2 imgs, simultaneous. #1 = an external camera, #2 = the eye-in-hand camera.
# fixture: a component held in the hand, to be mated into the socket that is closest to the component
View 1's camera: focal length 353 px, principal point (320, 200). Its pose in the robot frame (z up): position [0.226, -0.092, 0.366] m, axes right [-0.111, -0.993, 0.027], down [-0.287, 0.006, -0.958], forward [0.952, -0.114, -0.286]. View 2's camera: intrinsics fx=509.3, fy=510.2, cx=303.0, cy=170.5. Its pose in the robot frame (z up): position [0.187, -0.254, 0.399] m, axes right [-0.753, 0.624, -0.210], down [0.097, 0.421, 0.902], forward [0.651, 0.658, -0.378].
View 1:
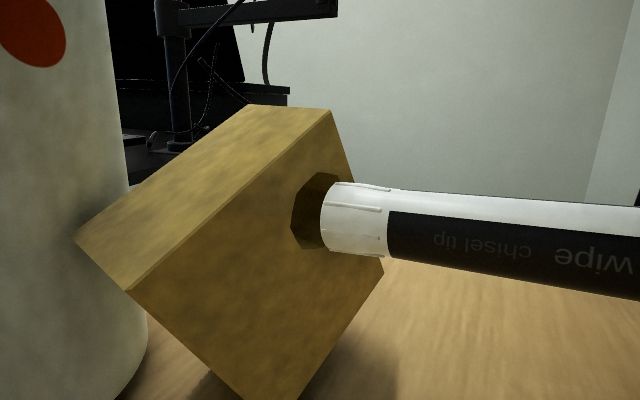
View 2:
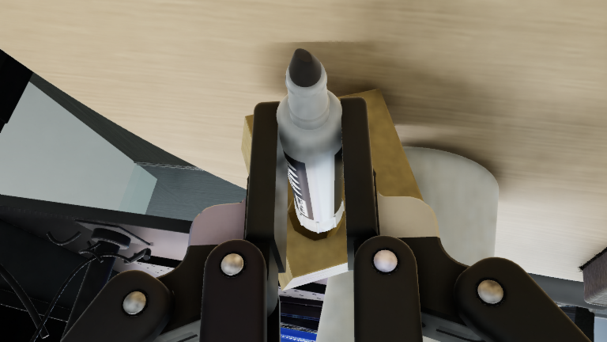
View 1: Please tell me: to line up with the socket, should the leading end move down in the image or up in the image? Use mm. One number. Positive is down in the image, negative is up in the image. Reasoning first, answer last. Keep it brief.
Leading end at (337, 215), socket at (320, 211)
Gap along the axis ≈ 6.6 mm
Pushed straight in, it lands at (319, 210)
Its miss has a component of 0.8 px up in the image
Scale that way ≈ 3.46 px/mm
Offset = 0.8 / 3.46 = 0.2 mm
Answer: +0.2
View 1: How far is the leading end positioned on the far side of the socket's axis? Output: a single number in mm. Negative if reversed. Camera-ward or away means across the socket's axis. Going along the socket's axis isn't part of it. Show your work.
View 1: leading end at (337, 215), socket at (320, 211)
View 2: leading end at (319, 209), socket at (316, 212)
Let g be the gap along the axis, d the offset away from view 1's camera, and s the offset downward in view 1
s ≈ -0.2 mm
In view 1 it looks 4.8 mm out along the axis: 0.77 g + 0.64 d = 4.8
In view 2 it looks 0.4 mm across the axis (right is positive): -1.0 d + 0.07 s = 0.4
Solving: g = 6.6 mm, d = -0.4 mm
Answer: -0.4
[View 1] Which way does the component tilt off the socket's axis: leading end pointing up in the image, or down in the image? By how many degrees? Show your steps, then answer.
Leading end at (337, 215)
50 mm back along its center line: (551, 243)
If it were straight, that would be at (543, 280)
The difference has a component of 40.4 px up in the image
At about 5.12 px/mm, that's 40.4 / 5.12 = 7.9 mm
Its tail end leans asin(7.9 / 50) = 9° that way, so its leading end points down in the image
Answer: 9° down
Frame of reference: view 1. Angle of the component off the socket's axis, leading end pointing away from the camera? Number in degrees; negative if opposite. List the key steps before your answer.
If it were straight, the component would be seen about 53° from end-on
It's seen about 62° from end-on
Its tail end leans 62 - 53 = 9° away from the camera, so its leading end points toward the camera
Answer: -9
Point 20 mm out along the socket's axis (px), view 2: (325, 198)
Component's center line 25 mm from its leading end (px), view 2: (317, 192)
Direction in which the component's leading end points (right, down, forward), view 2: [0.05, 0.32, 0.95]
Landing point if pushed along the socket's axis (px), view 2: (316, 213)
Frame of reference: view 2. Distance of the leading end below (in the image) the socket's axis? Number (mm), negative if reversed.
+0.5
